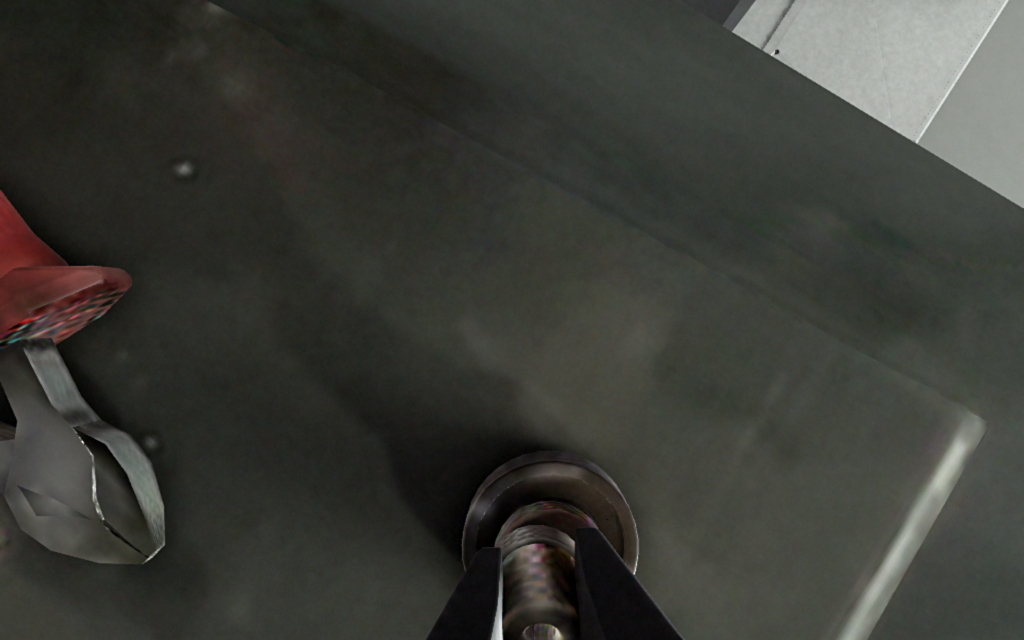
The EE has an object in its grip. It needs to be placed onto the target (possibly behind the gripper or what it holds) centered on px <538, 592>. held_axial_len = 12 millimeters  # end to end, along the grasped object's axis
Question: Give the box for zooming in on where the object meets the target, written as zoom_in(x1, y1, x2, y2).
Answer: zoom_in(370, 400, 610, 640)
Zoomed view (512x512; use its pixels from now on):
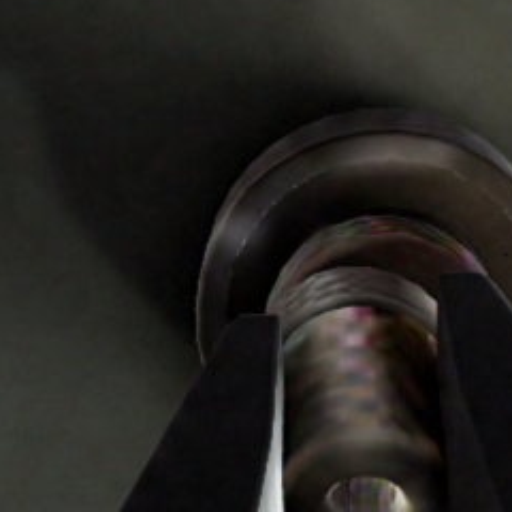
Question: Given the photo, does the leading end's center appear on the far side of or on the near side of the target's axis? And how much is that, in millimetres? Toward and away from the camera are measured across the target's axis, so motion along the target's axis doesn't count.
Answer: 5 mm to the near side
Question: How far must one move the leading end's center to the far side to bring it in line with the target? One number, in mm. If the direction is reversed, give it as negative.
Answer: +5
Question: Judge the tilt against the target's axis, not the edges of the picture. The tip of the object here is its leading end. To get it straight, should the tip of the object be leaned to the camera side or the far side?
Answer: Lean it 26° to the far side.
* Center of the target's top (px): [359, 411]
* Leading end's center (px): [359, 362]
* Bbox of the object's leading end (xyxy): [276, 298, 443, 424]
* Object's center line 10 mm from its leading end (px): [366, 480]
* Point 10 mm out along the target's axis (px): [362, 466]
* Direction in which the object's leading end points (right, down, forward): [-0.01, -0.45, 0.89]
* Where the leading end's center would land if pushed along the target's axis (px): [358, 344]
